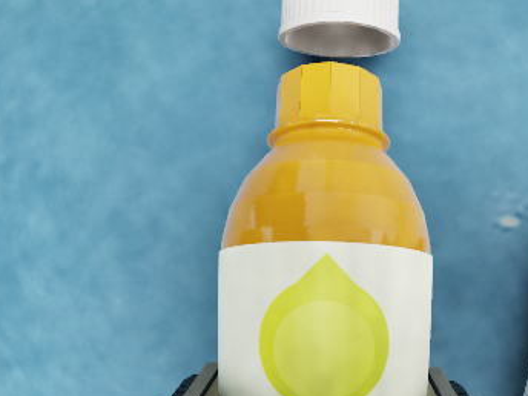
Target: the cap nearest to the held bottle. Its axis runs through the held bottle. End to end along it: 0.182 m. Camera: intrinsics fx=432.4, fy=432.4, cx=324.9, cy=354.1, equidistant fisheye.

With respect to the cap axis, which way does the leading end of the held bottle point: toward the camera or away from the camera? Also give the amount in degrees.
15° away
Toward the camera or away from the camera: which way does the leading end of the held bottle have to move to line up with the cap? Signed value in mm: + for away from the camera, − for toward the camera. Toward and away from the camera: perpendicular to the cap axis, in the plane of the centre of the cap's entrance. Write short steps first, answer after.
Leading end at (329, 87), cap at (339, 41)
Gap along the axis ≈ 17.6 mm
Pushed straight in, it lands at (331, 41)
Its miss has a component of 0.1 px toward the camera
Scale that way ≈ 0.87 px/mm
Offset = 0.1 / 0.87 = 0.1 mm
=> 0.1
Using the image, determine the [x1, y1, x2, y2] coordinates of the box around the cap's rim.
[285, 23, 392, 56]
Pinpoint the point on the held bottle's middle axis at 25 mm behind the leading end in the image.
(328, 152)
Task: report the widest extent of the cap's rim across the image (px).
107
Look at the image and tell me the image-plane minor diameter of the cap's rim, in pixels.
32
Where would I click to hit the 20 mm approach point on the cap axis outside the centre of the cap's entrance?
(337, 94)
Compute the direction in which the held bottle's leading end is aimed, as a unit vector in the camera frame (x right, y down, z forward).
[0.02, -0.99, -0.13]
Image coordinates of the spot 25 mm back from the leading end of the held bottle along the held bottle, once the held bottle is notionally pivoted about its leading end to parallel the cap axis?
(327, 156)
